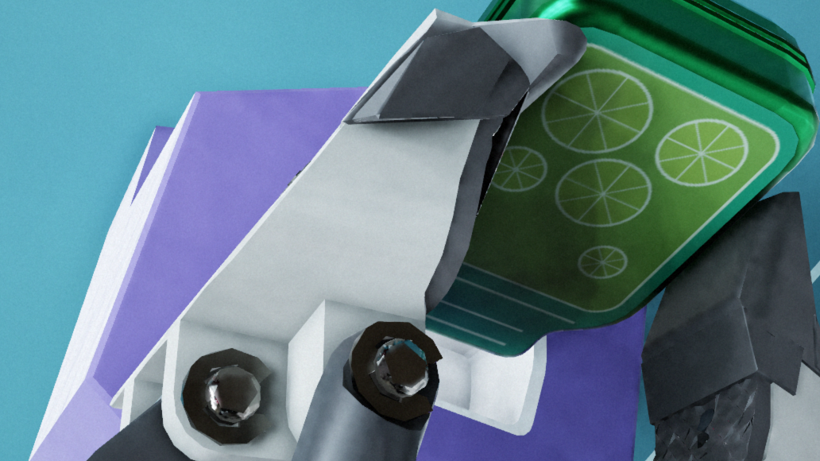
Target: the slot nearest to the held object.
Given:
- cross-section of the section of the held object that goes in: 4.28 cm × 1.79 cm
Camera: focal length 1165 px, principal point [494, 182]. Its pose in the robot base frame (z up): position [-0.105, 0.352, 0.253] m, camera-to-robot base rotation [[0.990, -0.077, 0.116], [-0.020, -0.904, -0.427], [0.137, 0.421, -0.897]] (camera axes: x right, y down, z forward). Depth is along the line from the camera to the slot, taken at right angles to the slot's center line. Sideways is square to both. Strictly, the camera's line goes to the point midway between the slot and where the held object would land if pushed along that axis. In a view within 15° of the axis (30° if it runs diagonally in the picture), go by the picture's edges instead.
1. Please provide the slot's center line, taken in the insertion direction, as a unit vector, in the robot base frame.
[-0.42, -0.71, -0.56]
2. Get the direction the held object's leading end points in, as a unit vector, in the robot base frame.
[-0.47, -0.80, -0.37]
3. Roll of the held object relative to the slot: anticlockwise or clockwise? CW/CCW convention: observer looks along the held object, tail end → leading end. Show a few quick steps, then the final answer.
Across its leading end, its midline runs from [385, 277] to [511, 324]
Matched to the slot, that would run from [385, 275] to [511, 326]
So it's rolled about 2° anticlockwise
So: Anticlockwise
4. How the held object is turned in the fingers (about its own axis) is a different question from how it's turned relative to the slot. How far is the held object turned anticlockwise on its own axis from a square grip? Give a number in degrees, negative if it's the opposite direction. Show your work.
Across its leading end, its midline runs from [385, 277] to [511, 324]
Square in the fingers, that would run from [385, 276] to [511, 326]
So it's rolled about 1° anticlockwise
So: 1
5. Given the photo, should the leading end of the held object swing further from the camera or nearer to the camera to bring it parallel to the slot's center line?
Further
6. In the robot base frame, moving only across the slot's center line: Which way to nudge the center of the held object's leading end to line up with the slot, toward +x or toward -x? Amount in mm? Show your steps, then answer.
Move toward the bottom of the picture ≈ -0.9 mm, along [0.56, -0.69, 0.46]
Move further from the camera ≈ 0.1 mm, along [0.71, 0.12, -0.69]
x: -0.9 × 0.56 + 0.1 × 0.71 = -0.4 mm
So: 0.4 mm -x
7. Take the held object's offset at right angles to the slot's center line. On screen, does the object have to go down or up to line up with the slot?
Up
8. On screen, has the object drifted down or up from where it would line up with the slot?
Down
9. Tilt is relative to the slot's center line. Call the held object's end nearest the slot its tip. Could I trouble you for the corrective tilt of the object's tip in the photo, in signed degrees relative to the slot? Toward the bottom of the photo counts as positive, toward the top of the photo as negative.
-7°
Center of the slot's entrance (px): [411, 325]
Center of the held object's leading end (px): [449, 301]
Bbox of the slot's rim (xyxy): [263, 219, 539, 430]
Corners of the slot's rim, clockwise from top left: [298, 219], [539, 317], [523, 430], [263, 334]
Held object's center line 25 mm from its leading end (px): [533, 206]
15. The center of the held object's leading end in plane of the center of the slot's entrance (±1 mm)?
No
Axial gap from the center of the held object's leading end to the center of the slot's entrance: 12.7 mm
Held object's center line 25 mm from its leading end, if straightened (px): [530, 235]
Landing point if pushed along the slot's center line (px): [414, 330]
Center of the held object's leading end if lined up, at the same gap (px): [446, 296]
